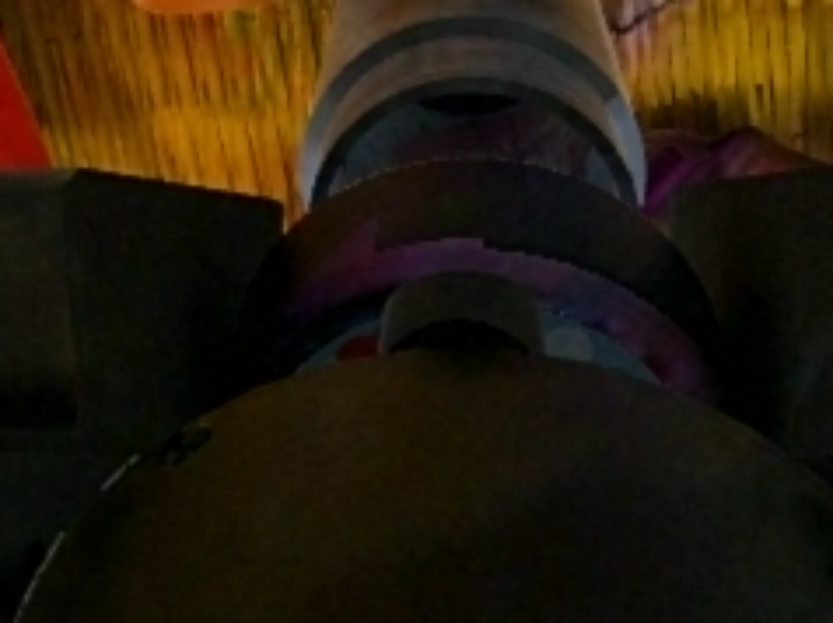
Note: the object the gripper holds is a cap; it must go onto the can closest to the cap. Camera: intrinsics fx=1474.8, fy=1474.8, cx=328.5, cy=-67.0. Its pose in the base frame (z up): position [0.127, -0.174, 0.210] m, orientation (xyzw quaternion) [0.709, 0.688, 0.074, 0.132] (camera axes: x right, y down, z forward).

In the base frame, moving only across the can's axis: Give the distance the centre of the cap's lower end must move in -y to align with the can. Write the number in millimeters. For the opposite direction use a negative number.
-0.3

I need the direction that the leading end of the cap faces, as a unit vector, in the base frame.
[-0.06, 0.01, -1.00]

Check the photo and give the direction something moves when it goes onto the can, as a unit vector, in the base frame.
[0.00, 0.00, -1.00]

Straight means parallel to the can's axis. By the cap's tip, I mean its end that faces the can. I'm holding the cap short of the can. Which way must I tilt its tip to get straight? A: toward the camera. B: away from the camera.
B

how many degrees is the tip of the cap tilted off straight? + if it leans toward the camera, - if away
+3°
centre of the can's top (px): [473, 230]
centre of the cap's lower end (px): [474, 369]
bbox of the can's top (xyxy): [307, 76, 640, 375]
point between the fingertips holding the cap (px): [473, 223]
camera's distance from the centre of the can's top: 18.2 cm
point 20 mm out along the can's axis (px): [476, 320]
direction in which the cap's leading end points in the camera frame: [0.09, -0.34, 0.94]
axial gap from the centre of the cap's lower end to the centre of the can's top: 28.5 mm
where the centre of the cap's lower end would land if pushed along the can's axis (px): [470, 234]
